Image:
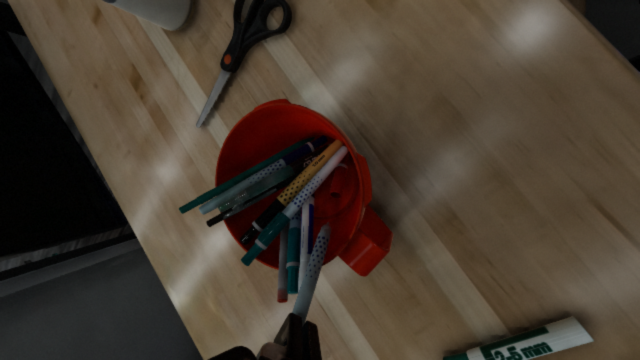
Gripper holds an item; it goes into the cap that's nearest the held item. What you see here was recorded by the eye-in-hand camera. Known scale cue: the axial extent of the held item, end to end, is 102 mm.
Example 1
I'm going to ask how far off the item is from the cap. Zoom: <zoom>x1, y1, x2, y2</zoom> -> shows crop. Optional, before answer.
<zoom>280, 160, 380, 260</zoom>
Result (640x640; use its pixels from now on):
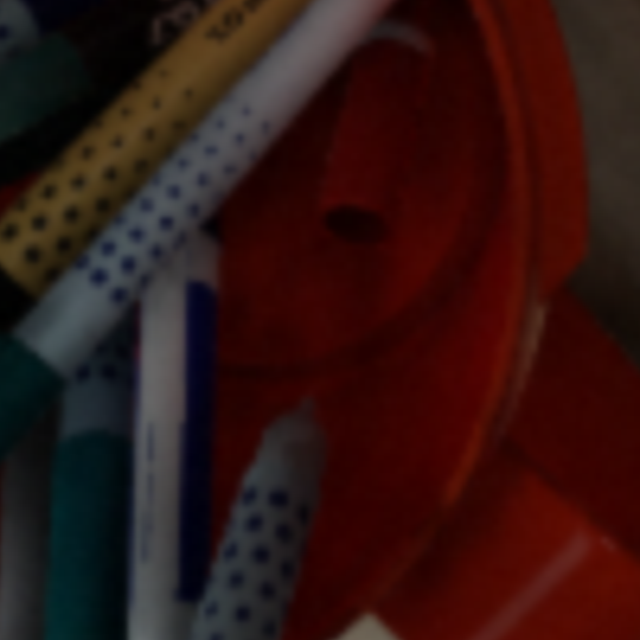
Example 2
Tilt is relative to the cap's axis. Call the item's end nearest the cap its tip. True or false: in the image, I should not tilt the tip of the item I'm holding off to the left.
False
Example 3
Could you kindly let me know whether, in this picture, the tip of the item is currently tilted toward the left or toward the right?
The tip is tilted toward the right.
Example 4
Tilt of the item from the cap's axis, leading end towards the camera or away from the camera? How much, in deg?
away, 12°
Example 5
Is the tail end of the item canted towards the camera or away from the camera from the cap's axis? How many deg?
towards, 12°
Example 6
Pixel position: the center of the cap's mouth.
(354, 224)
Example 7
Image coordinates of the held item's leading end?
(311, 395)
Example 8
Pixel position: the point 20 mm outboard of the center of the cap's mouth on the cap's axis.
(325, 347)
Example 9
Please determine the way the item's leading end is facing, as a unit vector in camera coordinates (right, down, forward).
[0.27, -0.64, 0.72]
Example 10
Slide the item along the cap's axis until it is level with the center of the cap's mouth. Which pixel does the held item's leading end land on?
(350, 233)
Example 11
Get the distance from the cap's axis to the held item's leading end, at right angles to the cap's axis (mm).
2.5 mm
